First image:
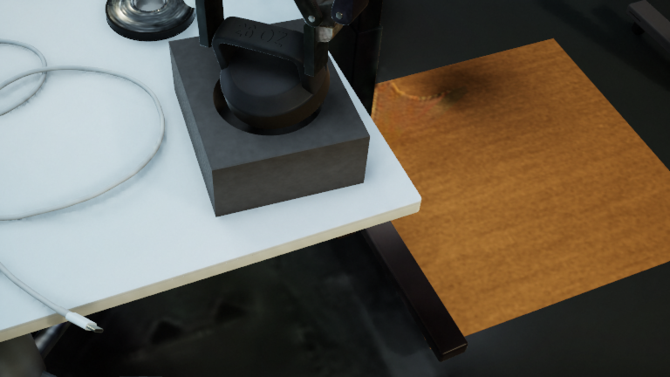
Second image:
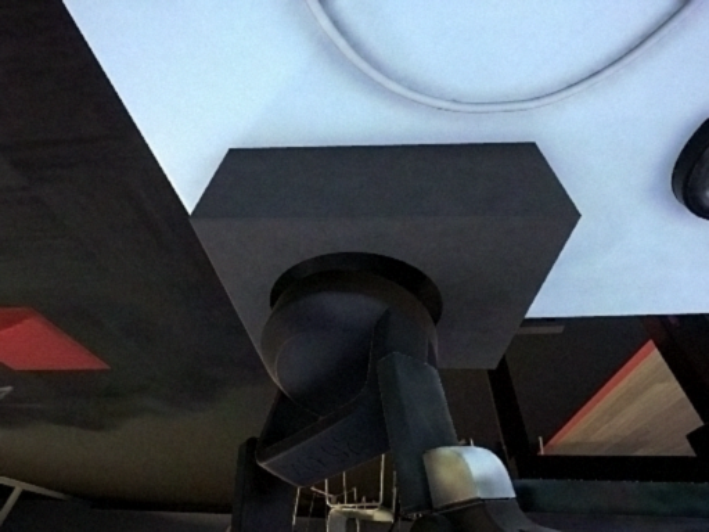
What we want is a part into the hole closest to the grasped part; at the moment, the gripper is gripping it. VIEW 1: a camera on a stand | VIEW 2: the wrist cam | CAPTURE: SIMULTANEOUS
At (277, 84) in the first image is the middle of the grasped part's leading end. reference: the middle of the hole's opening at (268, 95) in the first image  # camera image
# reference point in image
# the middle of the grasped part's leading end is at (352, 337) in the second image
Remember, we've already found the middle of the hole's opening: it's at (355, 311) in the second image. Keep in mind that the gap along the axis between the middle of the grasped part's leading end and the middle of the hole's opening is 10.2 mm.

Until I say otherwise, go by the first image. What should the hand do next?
Swing the part's tail end 12° right and 10° farther from the camera, pivoting on its leading end. Move the part 6.0 mm left. Then push it straight in.
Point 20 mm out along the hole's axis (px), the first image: (268, 74)
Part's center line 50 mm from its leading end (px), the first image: (261, 39)
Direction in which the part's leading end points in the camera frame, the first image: [0.14, 0.49, 0.86]
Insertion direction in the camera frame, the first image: [-0.06, 0.64, 0.77]
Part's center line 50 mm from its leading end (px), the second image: (327, 443)
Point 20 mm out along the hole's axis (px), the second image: (353, 350)
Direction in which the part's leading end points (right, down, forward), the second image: [0.16, -0.54, 0.83]
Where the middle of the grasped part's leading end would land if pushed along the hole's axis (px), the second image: (353, 319)
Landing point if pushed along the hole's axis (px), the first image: (277, 95)

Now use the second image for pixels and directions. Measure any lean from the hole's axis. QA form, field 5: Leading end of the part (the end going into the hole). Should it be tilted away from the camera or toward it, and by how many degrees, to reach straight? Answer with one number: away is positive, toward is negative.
-14°

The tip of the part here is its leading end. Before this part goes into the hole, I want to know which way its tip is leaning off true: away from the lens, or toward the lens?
Away from the lens
